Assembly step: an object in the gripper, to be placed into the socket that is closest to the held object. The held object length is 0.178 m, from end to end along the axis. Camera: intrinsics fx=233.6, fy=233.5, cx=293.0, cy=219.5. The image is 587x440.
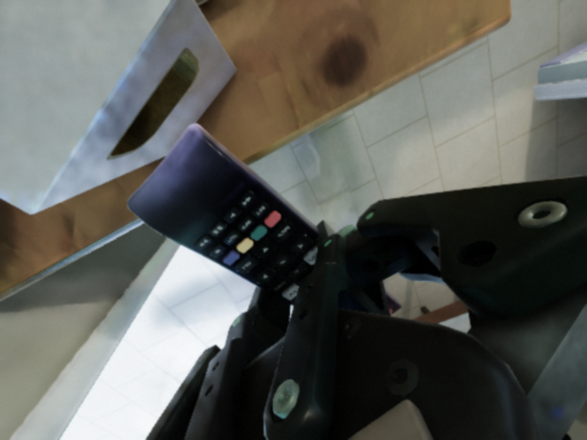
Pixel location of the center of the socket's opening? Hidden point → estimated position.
[159, 109]
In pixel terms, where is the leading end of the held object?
[159, 160]
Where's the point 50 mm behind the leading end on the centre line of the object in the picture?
[252, 227]
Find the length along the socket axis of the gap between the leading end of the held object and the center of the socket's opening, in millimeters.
11.4 mm
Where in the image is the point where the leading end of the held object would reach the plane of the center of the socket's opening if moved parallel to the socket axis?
[131, 139]
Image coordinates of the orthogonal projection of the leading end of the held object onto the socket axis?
[185, 131]
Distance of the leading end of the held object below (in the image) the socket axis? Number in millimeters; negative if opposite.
+15.6
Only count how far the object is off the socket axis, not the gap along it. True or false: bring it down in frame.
False
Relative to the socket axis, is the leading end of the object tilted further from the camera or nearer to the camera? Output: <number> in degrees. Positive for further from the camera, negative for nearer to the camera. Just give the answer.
-9.9
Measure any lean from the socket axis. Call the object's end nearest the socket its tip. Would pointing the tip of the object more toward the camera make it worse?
Yes
